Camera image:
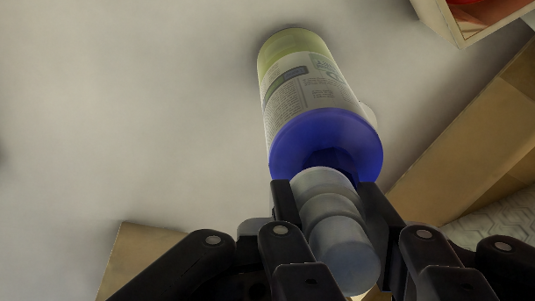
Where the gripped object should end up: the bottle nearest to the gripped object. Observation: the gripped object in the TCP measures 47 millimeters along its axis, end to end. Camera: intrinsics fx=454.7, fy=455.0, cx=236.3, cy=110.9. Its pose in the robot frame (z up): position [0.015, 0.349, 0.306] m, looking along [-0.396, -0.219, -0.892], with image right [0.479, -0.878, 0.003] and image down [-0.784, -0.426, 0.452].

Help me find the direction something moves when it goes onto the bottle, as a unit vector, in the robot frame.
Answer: [0.00, 0.00, -1.00]
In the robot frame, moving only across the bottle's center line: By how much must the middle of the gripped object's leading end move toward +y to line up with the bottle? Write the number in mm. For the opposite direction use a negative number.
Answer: -9
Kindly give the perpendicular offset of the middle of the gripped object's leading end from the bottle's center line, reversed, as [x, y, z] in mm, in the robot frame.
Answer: [1.4, -8.8, 0.0]
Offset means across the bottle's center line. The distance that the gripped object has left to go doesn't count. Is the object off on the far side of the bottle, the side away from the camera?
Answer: No
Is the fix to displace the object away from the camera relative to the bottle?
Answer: Yes
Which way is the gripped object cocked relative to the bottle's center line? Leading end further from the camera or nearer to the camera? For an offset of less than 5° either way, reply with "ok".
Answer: Further
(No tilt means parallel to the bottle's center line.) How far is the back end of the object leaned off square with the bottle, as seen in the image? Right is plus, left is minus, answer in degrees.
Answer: 4°
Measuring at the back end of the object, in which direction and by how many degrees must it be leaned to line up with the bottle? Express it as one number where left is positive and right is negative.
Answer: +4°
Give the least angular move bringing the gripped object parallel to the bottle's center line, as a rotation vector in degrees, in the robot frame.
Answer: [7, -13, 0]
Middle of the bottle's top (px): (333, 188)
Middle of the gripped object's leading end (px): (318, 200)
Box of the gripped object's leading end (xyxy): [282, 166, 355, 234]
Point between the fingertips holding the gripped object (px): (320, 203)
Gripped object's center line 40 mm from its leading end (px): (342, 255)
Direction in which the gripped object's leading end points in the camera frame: [0.00, -0.21, 0.98]
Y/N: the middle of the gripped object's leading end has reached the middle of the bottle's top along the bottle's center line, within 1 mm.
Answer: No
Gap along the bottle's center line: 12 mm
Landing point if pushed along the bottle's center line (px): (313, 182)
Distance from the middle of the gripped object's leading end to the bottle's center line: 9 mm
